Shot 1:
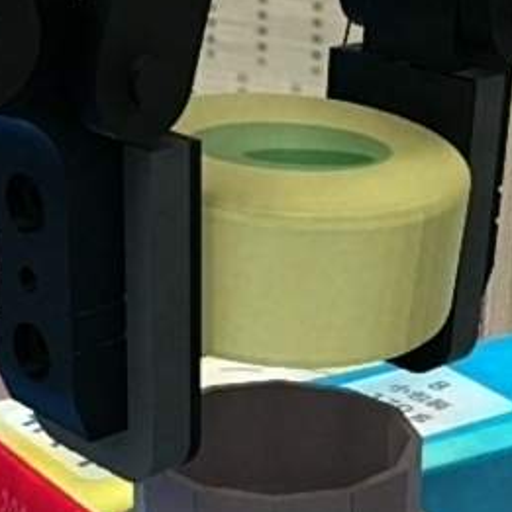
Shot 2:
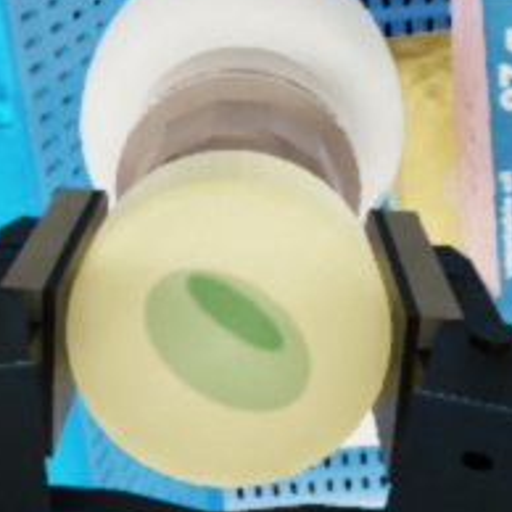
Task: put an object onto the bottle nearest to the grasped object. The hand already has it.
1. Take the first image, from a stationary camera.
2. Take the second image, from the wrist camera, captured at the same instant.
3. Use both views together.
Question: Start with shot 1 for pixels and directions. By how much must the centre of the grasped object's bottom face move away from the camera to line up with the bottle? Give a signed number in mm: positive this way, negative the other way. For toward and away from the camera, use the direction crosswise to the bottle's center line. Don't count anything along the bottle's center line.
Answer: -0.6
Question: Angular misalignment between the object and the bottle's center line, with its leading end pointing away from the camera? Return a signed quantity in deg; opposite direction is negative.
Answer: 4.9
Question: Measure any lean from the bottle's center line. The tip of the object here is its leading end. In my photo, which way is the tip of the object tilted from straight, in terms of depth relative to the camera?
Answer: Away from the camera
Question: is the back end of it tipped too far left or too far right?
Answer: right
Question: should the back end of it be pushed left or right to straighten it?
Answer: left
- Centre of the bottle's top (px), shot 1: (275, 435)
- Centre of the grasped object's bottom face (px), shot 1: (274, 292)
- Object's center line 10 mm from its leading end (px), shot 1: (283, 212)
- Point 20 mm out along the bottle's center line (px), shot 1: (277, 276)
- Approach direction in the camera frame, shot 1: [0.00, 0.93, 0.37]
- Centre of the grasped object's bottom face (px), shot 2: (231, 288)
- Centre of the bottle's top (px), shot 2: (236, 230)
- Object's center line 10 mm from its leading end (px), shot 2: (229, 315)
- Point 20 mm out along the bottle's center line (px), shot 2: (232, 291)
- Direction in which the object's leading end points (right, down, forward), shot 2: [0.02, -0.17, 0.99]
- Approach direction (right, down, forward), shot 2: [0.03, -0.29, 0.96]
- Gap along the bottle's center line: 17.8 mm
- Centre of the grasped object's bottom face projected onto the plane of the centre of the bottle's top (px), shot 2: (234, 234)
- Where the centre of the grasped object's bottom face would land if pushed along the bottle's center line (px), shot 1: (273, 433)
